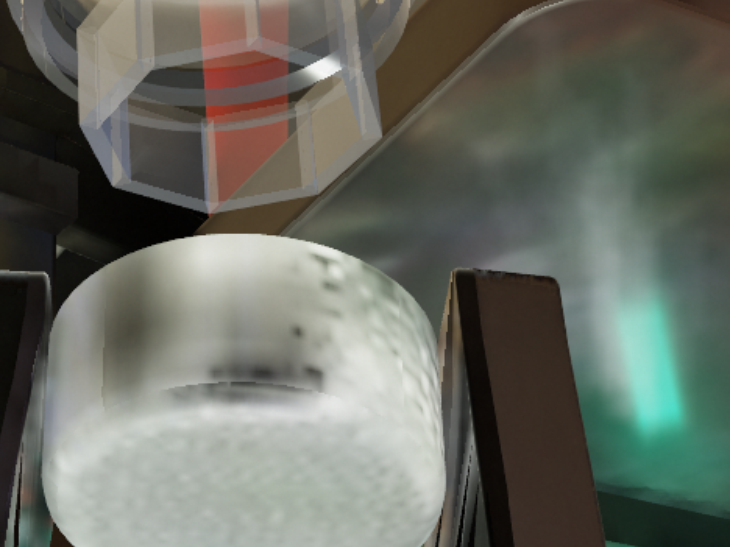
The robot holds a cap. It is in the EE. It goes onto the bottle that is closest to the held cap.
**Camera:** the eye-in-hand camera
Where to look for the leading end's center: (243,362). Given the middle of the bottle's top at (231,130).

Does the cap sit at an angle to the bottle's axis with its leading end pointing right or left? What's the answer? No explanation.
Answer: right
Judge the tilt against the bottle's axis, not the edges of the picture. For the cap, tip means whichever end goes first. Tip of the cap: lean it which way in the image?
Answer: Left
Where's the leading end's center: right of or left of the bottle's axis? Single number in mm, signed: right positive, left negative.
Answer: -0.3
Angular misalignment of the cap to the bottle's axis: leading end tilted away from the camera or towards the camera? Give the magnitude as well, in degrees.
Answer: 8.3° away
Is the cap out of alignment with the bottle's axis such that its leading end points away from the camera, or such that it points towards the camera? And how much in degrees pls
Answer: 8.3° away
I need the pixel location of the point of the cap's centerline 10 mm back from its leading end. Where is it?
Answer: (241,490)
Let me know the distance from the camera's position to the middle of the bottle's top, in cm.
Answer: 14.4 cm
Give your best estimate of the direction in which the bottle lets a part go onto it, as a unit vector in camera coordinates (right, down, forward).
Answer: [-0.04, -0.89, 0.46]
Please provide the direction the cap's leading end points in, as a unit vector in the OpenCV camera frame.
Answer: [0.03, -0.82, 0.58]
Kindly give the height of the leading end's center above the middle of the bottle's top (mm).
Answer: 18.4
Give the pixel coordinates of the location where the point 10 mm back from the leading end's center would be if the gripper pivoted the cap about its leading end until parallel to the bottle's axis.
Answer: (252,500)
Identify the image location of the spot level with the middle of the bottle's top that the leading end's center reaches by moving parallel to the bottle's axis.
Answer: (227,131)
